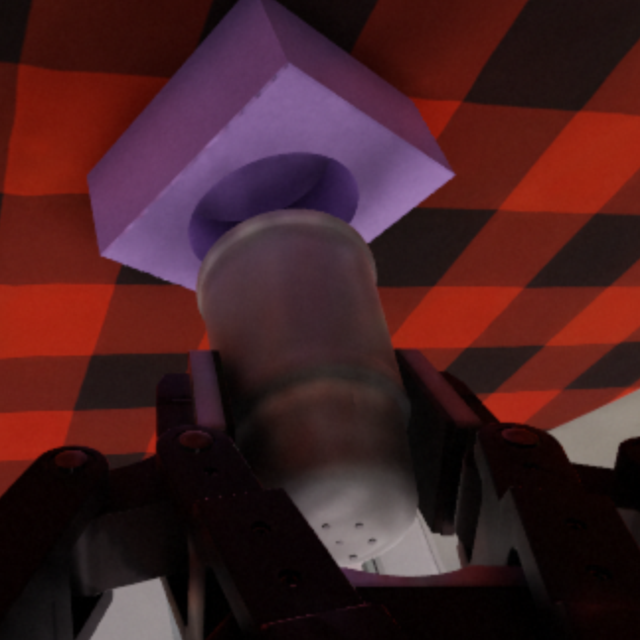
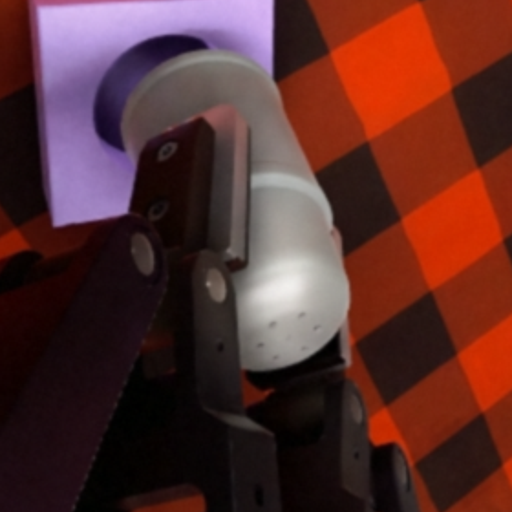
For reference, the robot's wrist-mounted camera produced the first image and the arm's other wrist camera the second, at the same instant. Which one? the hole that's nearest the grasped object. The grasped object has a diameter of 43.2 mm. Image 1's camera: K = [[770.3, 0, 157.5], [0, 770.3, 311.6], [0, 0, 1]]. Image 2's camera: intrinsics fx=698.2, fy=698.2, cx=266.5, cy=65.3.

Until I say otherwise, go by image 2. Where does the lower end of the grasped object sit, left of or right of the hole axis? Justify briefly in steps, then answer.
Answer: Leading end at (202, 118), hole at (170, 108)
Gap along the axis ≈ 16.5 mm
Pushed straight in, it lands at (185, 100)
Its miss has a component of 14.4 px right
Scale that way ≈ 3.39 px/mm
Offset = 14.4 / 3.39 = 4.2 mm
Answer: right

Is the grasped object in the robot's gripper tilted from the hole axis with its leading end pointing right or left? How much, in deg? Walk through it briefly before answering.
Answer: Leading end at (202, 118)
50 mm back along its center line: (254, 250)
If it were straight, that would be at (276, 191)
The difference has a component of 19.5 px left
At about 4.55 px/mm, that's 19.5 / 4.55 = 4.3 mm
Its tail end leans asin(4.3 / 50) = 5° that way, so its leading end points right
Answer: right, 5°

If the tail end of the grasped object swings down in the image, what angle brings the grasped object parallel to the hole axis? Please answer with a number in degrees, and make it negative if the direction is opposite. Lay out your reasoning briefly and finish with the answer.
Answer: Leading end at (202, 118)
50 mm back along its center line: (254, 250)
If it were straight, that would be at (276, 191)
The difference has a component of 59.0 px down in the image
At about 4.41 px/mm, that's 59.0 / 4.41 = 13.4 mm
Its tail end leans asin(13.4 / 50) = 16° that way, so its leading end points up in the image
Answer: -16
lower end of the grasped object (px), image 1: (284, 281)
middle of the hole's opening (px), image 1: (273, 219)
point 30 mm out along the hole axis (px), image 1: (307, 314)
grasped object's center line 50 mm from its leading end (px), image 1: (318, 440)
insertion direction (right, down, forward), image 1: [-0.17, -0.79, 0.58]
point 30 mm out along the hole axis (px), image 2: (202, 143)
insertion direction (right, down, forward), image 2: [-0.39, -0.23, 0.89]
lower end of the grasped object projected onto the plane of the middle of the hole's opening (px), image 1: (266, 232)
